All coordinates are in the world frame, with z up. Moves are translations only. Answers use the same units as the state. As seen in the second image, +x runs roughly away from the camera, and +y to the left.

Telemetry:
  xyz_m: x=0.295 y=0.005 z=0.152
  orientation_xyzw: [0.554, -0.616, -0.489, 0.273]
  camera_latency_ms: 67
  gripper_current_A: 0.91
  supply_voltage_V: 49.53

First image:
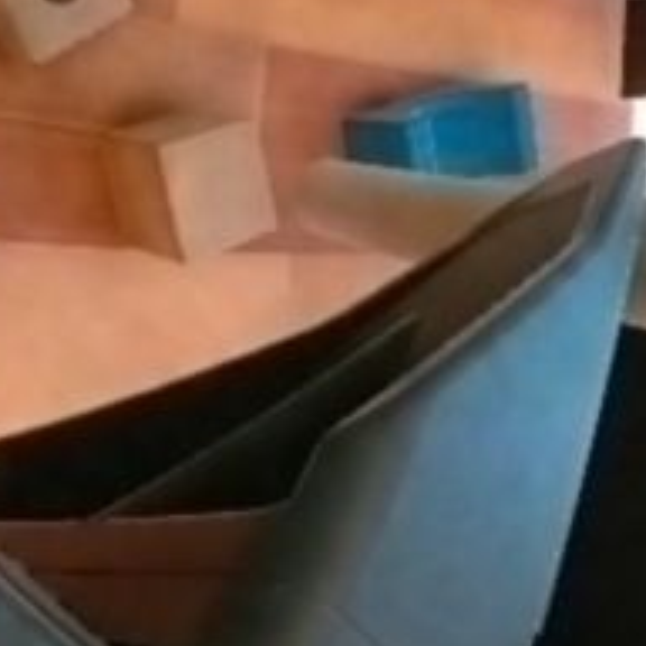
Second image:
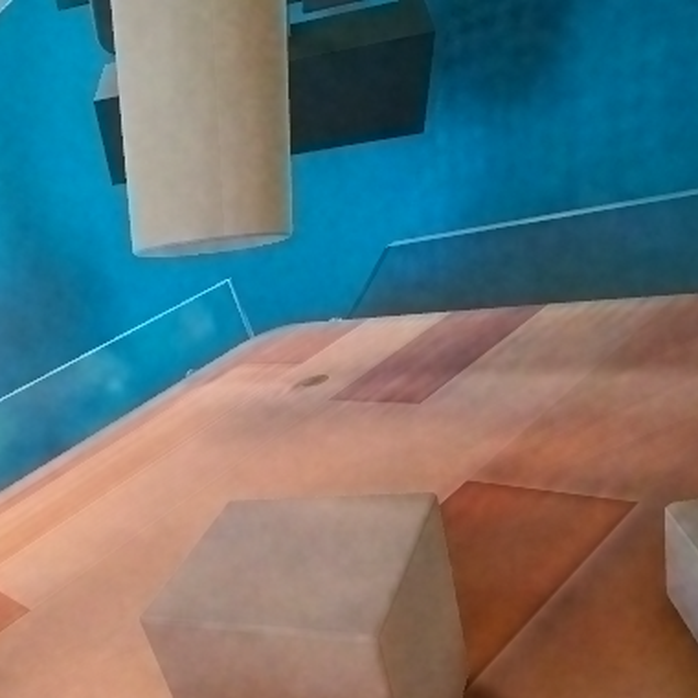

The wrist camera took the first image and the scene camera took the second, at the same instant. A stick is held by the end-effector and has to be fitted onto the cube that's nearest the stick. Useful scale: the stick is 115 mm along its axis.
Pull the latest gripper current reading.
0.91 A

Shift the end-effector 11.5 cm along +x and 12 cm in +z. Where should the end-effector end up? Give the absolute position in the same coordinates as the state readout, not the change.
x=0.410 y=0.005 z=0.272

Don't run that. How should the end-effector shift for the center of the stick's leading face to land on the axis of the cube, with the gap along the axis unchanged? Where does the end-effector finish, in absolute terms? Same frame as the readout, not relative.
x=0.297 y=0.006 z=0.152
